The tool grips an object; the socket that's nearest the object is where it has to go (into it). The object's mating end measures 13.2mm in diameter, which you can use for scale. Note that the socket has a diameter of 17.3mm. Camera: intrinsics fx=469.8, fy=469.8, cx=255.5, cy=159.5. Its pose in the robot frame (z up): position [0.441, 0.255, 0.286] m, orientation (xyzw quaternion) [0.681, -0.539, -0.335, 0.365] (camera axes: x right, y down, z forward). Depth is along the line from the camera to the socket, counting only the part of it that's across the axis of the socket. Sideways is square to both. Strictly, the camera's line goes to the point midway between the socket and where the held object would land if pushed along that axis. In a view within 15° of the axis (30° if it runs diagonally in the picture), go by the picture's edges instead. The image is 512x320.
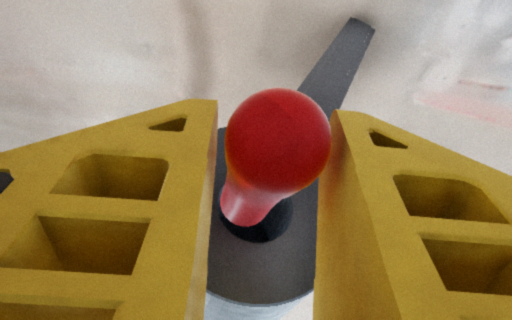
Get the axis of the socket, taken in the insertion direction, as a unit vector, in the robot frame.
[-1.00, 0.00, 0.00]
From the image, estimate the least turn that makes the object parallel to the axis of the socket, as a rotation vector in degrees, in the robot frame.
[0, 9, 0]
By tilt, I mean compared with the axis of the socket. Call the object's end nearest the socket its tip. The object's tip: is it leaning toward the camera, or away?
away
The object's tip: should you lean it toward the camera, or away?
toward
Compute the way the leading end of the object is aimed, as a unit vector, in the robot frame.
[-0.99, -0.01, -0.15]
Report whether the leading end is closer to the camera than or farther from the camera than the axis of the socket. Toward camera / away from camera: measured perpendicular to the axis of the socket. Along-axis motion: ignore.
closer
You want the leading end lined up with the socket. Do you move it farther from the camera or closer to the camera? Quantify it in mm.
3 mm farther
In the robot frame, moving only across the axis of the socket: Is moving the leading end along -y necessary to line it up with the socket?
yes
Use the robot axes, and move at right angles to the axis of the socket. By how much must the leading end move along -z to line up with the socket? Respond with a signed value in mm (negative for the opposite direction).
+2
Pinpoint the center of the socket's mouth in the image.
(255, 205)
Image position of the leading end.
(244, 203)
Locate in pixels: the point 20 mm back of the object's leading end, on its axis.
(261, 171)
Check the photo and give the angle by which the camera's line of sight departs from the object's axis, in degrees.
18
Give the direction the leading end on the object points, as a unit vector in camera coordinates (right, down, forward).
[-0.17, 0.36, 0.92]
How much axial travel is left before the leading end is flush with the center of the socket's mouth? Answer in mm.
6 mm
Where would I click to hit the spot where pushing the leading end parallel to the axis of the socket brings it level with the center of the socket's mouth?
(240, 213)
